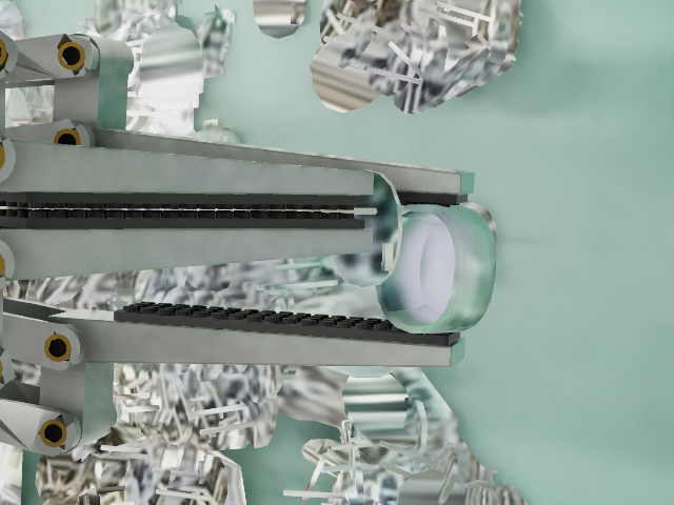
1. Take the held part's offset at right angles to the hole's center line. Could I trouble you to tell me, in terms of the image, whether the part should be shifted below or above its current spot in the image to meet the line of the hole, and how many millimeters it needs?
Below, 8 mm

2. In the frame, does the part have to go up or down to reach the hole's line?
It has to go down in the frame.

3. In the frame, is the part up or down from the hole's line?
It's up from the line in the frame.

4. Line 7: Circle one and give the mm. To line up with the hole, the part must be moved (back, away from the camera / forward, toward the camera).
Forward, toward the camera, 3 mm

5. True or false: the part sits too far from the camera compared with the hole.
True

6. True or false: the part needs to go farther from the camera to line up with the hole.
False
